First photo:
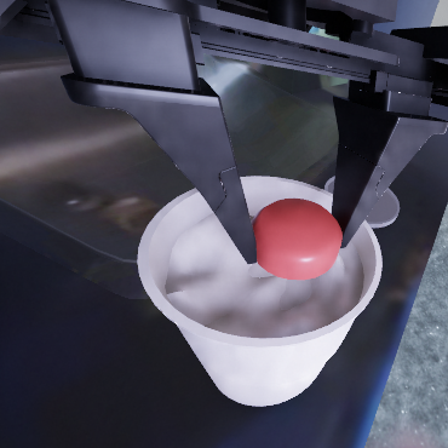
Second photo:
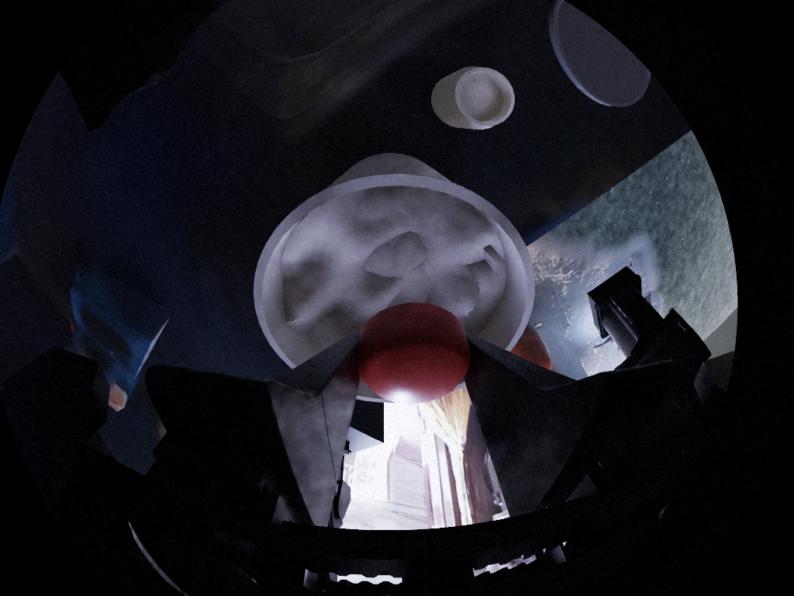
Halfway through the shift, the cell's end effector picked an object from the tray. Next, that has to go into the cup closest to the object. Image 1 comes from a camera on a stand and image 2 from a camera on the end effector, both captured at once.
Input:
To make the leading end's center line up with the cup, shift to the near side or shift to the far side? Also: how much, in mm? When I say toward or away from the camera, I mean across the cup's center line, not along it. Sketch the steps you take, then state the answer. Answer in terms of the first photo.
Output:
The first photo: leading end at (296,246), cup at (279,242)
The second photo: leading end at (412,344), cup at (396,324)
Let g be the gap along the axis, d the offset away from the first photo's camera, and s the offset to the right in the first photo
s ≈ 8.6 mm
In the first photo it looks -1.3 mm out along the axis: 0.68 g + 0.74 d - 0.03 s = -1.3
In the second photo it looks 8.2 mm out along the axis: 0.67 g - 0.68 d + 0.3 s = 8.2
Solving: g = 3.6 mm, d = -4.7 mm
=> 4.7 mm to the far side
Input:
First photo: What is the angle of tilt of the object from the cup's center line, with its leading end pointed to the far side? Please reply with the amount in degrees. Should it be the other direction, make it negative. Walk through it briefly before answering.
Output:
Leading end at (296,246)
10 mm back along its center line: (298,232)
If it were straight, that would be at (298,232)
The difference has a component of 0.3 px to the near side
At about 1.47 px/mm, that's 0.3 / 1.47 = 0.2 mm
Its back end leans asin(0.2 / 10) = 1° that way, so its leading end points to the far side
=> +1
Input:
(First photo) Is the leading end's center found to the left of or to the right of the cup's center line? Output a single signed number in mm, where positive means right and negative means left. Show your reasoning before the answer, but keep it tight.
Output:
Leading end at (296,246), cup at (279,242)
Gap along the axis ≈ 3.6 mm
Pushed straight in, it lands at (296,250)
Its miss has a component of 17.7 px right
Scale that way ≈ 2.05 px/mm
Offset = 17.7 / 2.05 = 8.6 mm
=> +8.6
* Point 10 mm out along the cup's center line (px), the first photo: (280,228)
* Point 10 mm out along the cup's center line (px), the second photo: (396,342)
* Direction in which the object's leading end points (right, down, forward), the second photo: [-0.03, -0.61, 0.79]
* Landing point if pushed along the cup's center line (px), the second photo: (411,337)
